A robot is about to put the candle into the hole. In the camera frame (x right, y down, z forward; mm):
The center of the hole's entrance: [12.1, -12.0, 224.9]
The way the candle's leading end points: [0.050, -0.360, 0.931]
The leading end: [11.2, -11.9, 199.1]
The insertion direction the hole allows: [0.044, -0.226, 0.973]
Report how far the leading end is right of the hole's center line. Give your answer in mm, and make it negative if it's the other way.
0
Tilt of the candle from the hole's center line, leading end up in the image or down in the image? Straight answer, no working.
up
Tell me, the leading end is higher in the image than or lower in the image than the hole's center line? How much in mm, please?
6 mm higher
